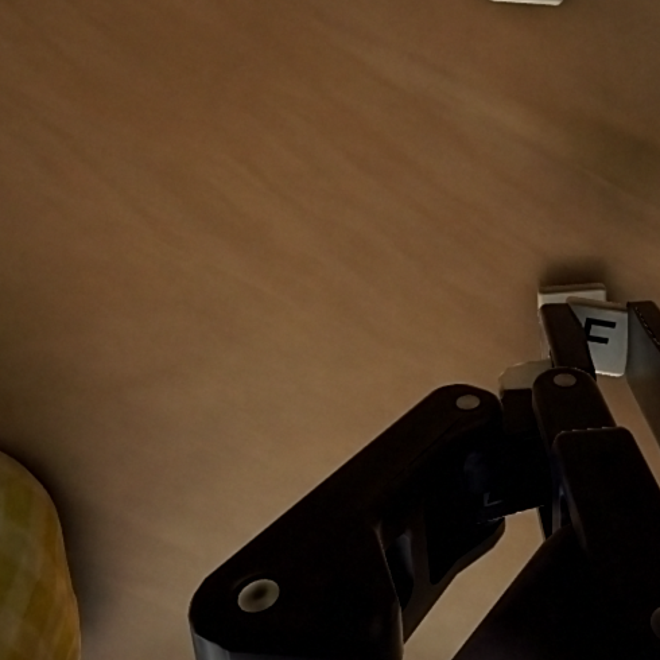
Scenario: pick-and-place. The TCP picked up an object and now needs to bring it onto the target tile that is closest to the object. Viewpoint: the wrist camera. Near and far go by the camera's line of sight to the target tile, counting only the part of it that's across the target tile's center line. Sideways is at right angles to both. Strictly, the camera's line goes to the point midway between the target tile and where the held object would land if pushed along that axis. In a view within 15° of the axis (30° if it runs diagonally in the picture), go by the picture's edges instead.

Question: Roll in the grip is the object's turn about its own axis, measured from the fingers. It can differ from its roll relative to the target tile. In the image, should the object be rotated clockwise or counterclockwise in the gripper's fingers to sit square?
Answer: counterclockwise
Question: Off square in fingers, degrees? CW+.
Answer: +12°
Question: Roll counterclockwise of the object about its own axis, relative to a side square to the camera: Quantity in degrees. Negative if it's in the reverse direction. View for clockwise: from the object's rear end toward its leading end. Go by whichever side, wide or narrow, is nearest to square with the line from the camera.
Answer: -35
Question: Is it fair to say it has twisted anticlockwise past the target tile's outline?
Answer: No
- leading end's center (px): (593, 332)
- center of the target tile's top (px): (573, 321)
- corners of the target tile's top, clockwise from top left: (538, 291), (607, 286), (608, 350), (541, 355)
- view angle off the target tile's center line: 25°
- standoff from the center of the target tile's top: 12.1 mm
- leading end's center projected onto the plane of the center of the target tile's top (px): (585, 314)
